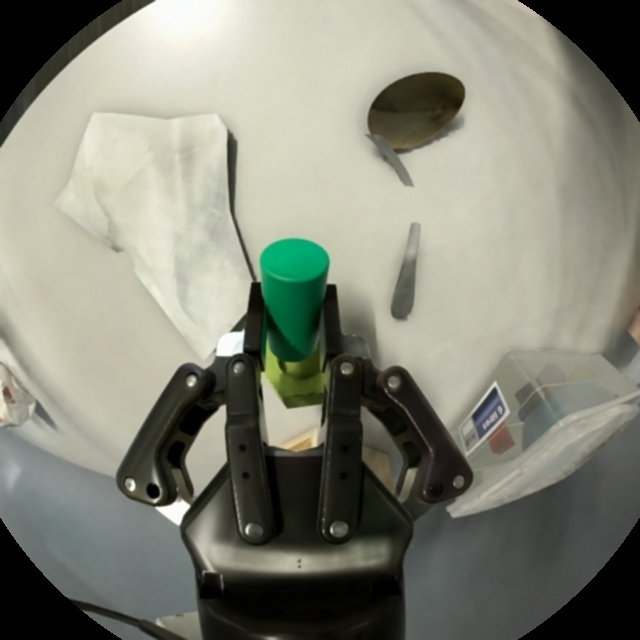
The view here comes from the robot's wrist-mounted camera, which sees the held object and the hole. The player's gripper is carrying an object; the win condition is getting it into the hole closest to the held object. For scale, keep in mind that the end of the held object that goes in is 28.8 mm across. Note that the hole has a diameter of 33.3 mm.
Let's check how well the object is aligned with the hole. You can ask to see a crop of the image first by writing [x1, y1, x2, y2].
[190, 230, 370, 410]
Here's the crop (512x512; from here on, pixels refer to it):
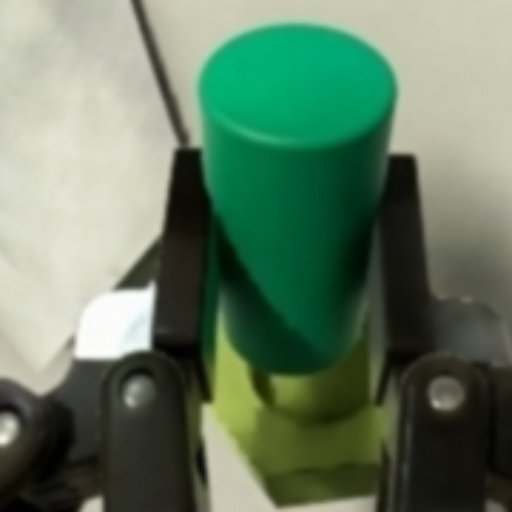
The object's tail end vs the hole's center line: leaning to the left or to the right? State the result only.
right
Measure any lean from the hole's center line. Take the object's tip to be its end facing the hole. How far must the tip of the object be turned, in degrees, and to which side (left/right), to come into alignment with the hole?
6 degrees, right
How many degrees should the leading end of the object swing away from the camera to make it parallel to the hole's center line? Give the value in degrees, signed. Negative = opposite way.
4
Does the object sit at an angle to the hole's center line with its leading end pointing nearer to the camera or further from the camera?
nearer
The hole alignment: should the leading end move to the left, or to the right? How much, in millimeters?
4.1 mm right
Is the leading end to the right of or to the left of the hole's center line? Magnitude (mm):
4.1 mm left
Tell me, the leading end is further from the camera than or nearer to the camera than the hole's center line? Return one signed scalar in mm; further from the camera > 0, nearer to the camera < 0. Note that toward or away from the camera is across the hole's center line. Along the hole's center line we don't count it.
-1.1
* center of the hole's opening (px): [317, 357]
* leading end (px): [291, 318]
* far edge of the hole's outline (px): [306, 296]
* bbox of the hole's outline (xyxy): [246, 295, 389, 424]
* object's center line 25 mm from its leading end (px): [293, 239]
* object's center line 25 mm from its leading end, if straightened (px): [279, 248]
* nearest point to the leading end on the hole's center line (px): [310, 310]
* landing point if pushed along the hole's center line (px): [300, 364]
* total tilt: 7 deg
